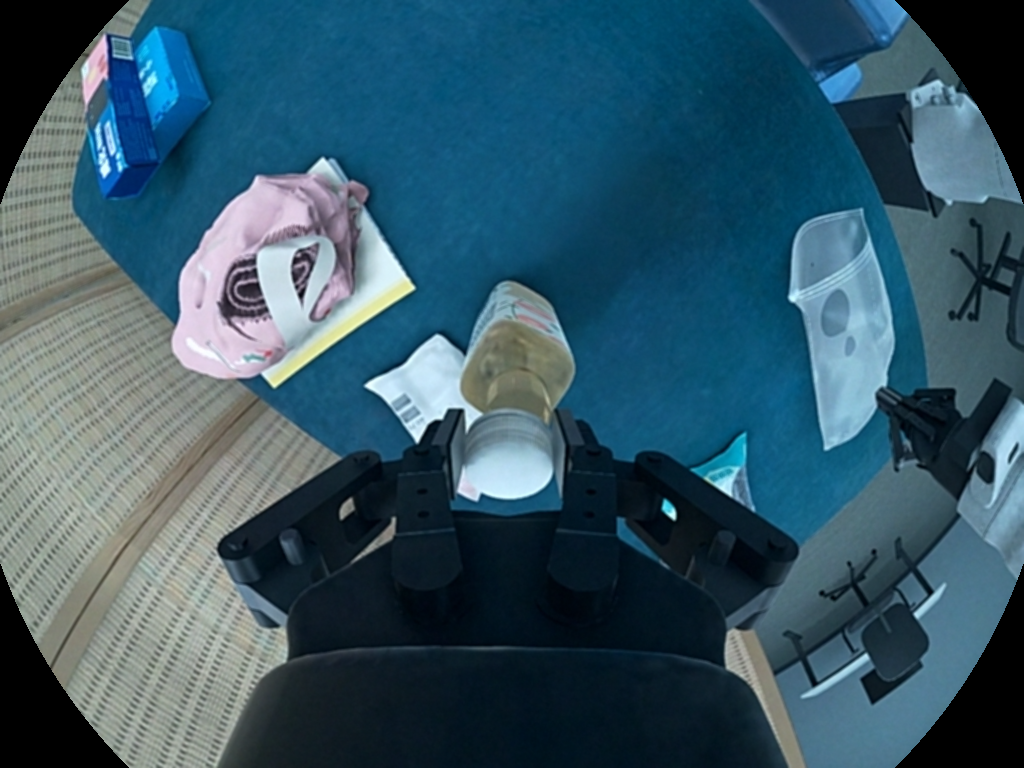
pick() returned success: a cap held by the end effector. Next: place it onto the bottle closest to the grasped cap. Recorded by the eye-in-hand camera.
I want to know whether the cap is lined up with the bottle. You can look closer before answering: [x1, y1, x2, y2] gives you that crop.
[430, 350, 560, 480]
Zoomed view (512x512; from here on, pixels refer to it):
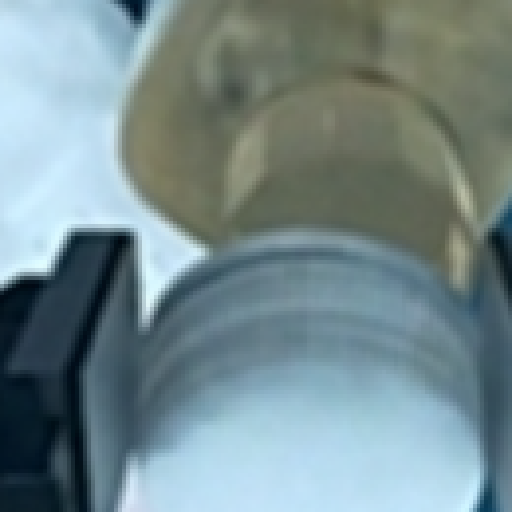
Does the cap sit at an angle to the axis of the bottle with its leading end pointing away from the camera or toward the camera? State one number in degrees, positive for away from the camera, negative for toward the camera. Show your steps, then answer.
If it were straight, the cap would be seen about 35° from end-on
It's seen about 44° from end-on
Its back end leans 44 - 35 = 9° away from the camera, so its leading end points toward the camera
Answer: -9
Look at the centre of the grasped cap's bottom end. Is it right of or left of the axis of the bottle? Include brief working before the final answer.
Leading end at (310, 359), bottle at (347, 266)
Gap along the axis ≈ 19.3 mm
Pushed straight on, it lands at (310, 270)
Its miss has a component of 37.2 px left
Scale that way ≈ 8.16 px/mm
Offset = 37.2 / 8.16 = 4.6 mm
Answer: left
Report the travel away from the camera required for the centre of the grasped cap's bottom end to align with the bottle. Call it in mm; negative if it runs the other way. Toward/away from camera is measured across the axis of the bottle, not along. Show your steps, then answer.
Leading end at (310, 359), bottle at (347, 266)
Gap along the axis ≈ 19.3 mm
Pushed straight on, it lands at (310, 270)
Its miss has a component of 3.1 px away from the camera
Scale that way ≈ 6.99 px/mm
Offset = 3.1 / 6.99 = 0.4 mm
Answer: -0.4
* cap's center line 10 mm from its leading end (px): (310, 424)
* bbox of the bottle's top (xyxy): [217, 149, 477, 373]
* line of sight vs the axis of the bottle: 31°
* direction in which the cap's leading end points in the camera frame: [0.00, -0.58, 0.82]
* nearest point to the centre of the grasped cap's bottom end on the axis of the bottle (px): (351, 355)
